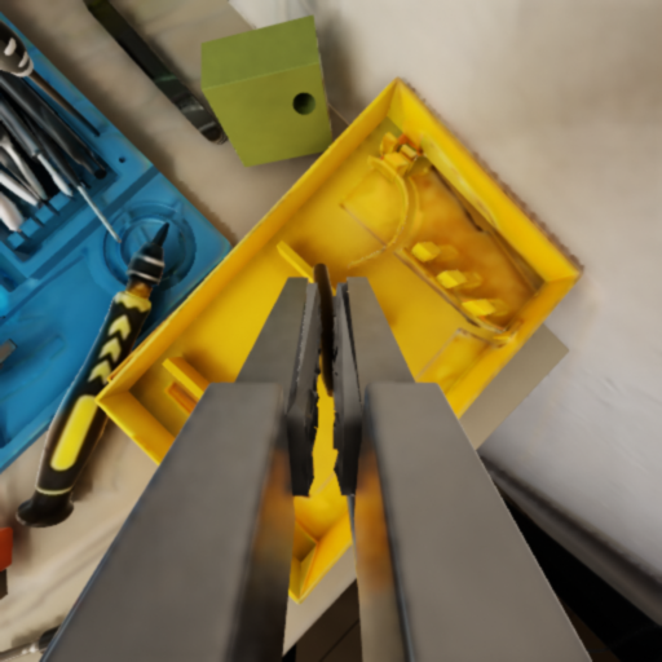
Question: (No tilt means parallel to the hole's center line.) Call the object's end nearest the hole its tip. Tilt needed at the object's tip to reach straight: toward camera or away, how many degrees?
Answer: Toward, 26.1°
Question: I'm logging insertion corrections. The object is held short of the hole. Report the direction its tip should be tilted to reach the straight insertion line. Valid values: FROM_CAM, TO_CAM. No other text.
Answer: TO_CAM
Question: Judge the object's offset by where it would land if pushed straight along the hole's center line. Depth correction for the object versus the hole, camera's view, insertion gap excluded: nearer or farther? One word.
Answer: farther
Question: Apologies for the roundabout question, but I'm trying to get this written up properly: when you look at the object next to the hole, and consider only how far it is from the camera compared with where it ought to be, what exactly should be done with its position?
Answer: Move it farther from the camera
